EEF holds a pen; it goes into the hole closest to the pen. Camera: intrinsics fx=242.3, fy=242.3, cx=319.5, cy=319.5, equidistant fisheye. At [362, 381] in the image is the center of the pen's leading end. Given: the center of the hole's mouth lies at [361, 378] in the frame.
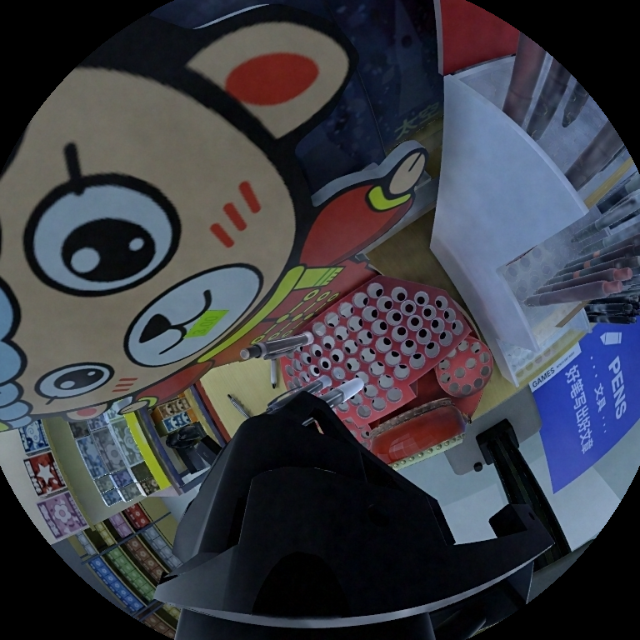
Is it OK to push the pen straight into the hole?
Not yet. Tilt the pen's rear end 5° right and 6° down in the image, pivoting on its leading end. Shift the pen 3.1 mm left. Then guide it straight in.
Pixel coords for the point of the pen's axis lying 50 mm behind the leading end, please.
[341, 393]
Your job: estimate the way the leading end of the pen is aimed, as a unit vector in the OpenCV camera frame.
[0.44, 0.06, 0.89]
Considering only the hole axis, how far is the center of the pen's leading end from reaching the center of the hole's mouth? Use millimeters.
Unclear at this size: about 0 to 14 mm. A closer look would help.
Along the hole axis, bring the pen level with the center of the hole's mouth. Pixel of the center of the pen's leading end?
[364, 378]
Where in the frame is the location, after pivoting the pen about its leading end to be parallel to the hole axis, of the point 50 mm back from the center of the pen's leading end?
[346, 402]
